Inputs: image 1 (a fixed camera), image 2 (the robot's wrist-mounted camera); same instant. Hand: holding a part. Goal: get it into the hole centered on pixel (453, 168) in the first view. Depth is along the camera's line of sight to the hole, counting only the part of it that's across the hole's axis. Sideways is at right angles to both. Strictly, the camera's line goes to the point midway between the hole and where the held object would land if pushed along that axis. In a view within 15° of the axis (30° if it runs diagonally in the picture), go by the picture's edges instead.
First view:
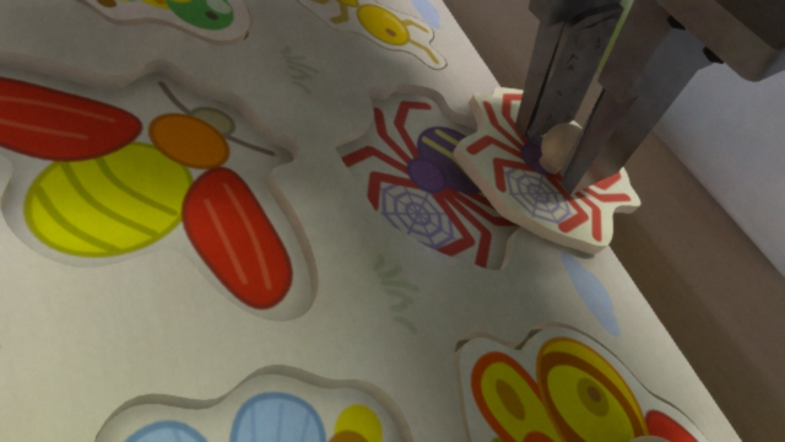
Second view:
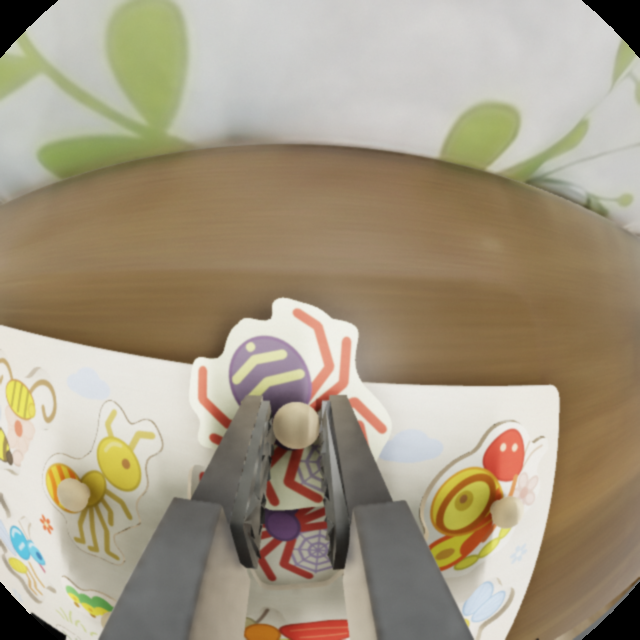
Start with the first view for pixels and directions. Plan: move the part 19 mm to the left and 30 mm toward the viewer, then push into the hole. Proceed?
No. Tilt the part's back end 3 deg to the right and 2 deg away from the viewer, pivoting on its leading end. Then make that move, and slide it straight in.
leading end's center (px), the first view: (546, 168)
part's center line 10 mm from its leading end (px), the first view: (567, 143)
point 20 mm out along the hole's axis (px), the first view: (499, 111)
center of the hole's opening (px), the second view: (284, 514)
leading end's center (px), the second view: (291, 407)
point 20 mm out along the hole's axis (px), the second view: (281, 542)
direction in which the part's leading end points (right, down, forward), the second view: [-0.05, 0.21, 0.98]
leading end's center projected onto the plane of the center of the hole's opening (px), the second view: (291, 407)
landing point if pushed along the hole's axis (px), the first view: (541, 173)
